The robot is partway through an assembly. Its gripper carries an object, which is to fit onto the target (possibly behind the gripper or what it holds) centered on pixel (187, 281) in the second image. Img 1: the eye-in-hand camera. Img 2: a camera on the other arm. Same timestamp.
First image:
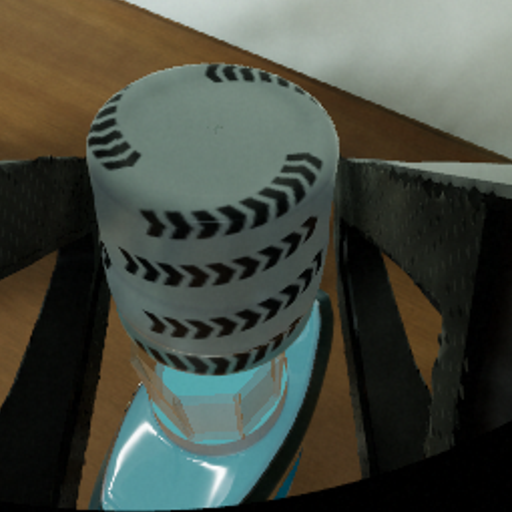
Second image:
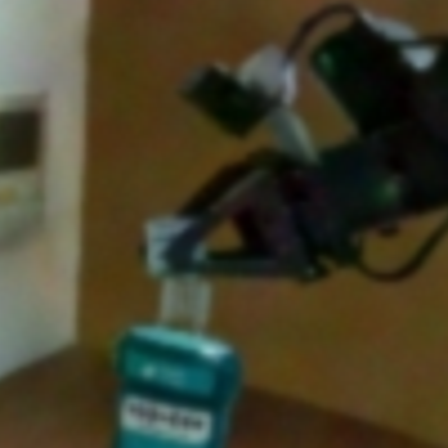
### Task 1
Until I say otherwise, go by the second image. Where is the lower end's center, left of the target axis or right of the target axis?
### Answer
left
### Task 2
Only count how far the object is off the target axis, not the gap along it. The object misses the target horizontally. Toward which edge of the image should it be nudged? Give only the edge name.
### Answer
right
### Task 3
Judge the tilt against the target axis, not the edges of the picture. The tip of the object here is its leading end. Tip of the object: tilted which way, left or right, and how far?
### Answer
9° to the right
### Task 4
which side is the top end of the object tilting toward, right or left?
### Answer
left
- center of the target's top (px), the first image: (208,327)
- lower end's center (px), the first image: (217,287)
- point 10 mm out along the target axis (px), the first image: (202,301)
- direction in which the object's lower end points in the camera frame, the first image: [-0.07, 0.70, 0.71]
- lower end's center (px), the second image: (178,274)
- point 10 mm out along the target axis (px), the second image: (189,266)
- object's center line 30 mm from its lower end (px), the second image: (174,226)
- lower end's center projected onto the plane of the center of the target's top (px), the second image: (177,279)
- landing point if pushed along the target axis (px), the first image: (218,296)
